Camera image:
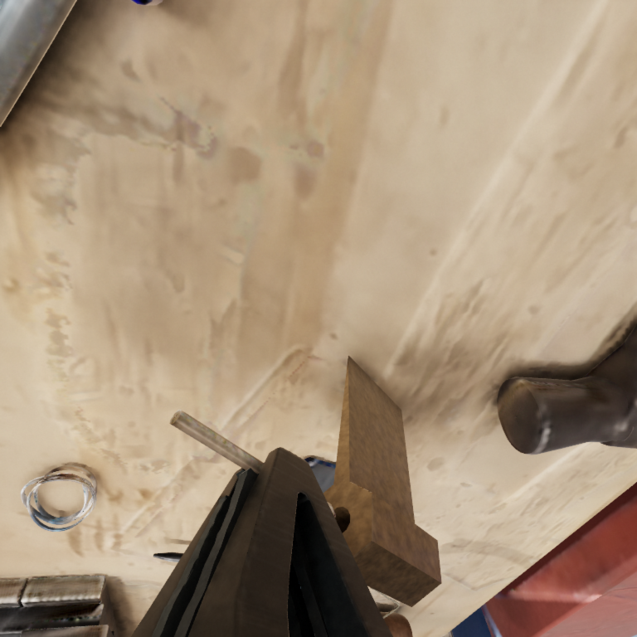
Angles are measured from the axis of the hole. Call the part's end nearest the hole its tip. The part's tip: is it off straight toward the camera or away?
Toward, by 6°.

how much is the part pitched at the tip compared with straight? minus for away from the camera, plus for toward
+6°

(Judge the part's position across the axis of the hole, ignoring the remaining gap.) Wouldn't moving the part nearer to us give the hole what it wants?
No

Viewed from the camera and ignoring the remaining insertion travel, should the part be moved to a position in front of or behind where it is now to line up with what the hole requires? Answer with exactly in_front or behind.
behind
